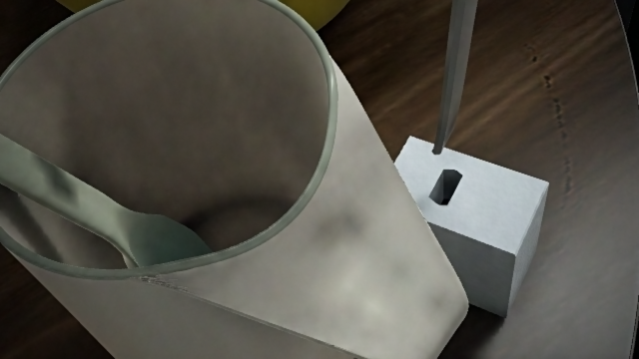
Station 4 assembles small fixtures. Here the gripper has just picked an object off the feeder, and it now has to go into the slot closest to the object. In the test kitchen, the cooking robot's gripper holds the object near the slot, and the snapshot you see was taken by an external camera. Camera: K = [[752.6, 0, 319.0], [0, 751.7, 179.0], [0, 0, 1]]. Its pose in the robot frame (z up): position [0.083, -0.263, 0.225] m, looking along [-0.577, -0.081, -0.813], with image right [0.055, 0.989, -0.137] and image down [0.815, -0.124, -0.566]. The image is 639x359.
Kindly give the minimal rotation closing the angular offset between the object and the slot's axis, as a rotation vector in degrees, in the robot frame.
[4, -4, 0]
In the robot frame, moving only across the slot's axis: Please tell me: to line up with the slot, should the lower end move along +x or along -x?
+x
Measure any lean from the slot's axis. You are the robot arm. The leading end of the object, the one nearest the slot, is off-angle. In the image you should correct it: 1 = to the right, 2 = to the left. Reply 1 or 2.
1
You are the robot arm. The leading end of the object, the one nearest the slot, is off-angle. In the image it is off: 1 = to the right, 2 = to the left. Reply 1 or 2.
2
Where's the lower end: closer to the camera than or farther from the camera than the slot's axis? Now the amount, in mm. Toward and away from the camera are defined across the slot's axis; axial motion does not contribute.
Farther, 3.2 mm
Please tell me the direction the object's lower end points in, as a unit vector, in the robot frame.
[-0.08, -0.07, -0.99]
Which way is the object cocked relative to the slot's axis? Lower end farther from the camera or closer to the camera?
Farther
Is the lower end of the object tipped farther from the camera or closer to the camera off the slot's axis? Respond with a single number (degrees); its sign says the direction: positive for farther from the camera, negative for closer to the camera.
4
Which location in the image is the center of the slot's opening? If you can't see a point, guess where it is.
(445, 186)
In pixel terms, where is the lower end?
(442, 141)
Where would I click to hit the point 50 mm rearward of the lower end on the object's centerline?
(461, 11)
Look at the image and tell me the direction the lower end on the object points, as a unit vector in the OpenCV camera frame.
[0.06, 0.51, 0.86]
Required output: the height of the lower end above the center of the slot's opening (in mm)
16.7 mm
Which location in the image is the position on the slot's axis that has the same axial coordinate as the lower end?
(445, 151)
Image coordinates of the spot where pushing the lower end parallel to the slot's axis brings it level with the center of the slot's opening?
(442, 177)
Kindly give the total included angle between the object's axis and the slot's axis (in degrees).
6 degrees
